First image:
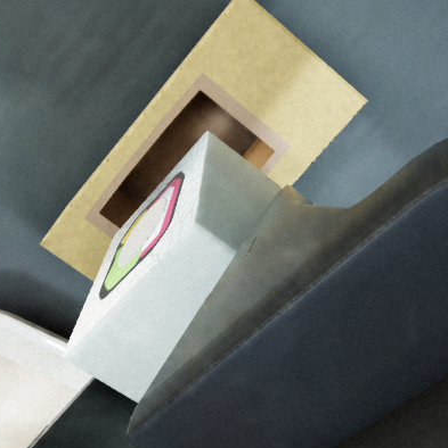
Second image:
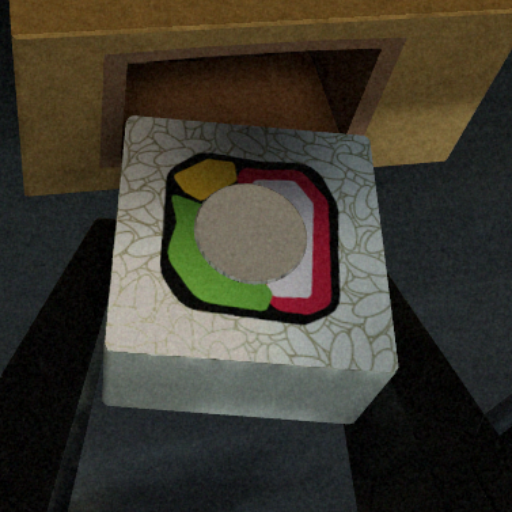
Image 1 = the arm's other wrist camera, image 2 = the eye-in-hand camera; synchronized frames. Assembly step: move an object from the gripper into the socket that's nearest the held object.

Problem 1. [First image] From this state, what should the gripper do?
Tilt the object's tail end 6° to the right and 11° toward the viewer, pivoting on its leading end. Move the object 1.8 mm to the left and 4.6 mm toward the viewer. Then push it straight in.
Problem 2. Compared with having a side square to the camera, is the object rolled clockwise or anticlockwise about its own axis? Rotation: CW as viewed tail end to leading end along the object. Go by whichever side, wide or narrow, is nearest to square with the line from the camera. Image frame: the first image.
clockwise
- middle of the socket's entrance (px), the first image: [186, 182]
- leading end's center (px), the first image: [193, 211]
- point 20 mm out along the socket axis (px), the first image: [185, 211]
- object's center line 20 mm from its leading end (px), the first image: [184, 265]
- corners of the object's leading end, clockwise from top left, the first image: [208, 128], [281, 184], [181, 281], [113, 236]
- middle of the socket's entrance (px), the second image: [245, 106]
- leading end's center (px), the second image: [238, 163]
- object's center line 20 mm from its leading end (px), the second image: [239, 274]
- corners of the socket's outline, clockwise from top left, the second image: [127, 61], [382, 46], [342, 143], [120, 160]
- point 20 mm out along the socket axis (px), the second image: [274, 206]
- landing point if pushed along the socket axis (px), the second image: [228, 123]
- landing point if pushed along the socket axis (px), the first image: [193, 199]
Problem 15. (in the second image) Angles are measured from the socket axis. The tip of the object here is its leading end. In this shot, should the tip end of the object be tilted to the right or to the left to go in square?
It should be tilted to the left.
